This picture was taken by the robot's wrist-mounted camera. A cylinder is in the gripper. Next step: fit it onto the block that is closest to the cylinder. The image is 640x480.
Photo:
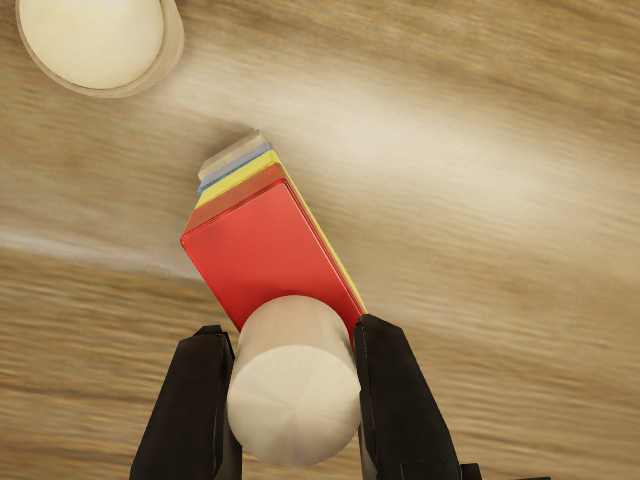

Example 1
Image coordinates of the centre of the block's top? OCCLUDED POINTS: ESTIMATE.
(292, 308)
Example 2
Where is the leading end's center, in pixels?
(294, 346)
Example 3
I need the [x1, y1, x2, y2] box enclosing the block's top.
[175, 176, 396, 424]
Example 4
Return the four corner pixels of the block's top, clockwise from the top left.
(175, 238), (284, 176), (396, 370), (298, 424)
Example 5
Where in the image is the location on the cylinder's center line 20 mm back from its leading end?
(295, 384)
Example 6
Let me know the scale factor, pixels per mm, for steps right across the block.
3.9
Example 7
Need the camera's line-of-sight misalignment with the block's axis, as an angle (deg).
22.7 degrees
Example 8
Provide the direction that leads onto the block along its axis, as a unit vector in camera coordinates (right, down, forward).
[-0.11, -0.27, 0.96]
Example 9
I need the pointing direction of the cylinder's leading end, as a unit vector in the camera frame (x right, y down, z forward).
[-0.05, -0.25, 0.97]
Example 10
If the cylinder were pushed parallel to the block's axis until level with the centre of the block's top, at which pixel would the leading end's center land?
(294, 344)
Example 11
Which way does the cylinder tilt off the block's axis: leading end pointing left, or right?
Right
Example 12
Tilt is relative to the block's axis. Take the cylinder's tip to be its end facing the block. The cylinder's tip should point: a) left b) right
a
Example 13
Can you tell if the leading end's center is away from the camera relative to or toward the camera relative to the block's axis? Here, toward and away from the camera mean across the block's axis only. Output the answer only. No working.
Away
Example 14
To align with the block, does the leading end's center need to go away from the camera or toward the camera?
Toward
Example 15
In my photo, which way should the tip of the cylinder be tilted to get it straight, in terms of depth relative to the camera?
Toward the camera
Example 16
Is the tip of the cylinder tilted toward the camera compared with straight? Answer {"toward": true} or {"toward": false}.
{"toward": false}
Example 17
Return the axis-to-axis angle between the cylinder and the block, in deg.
3.6 degrees
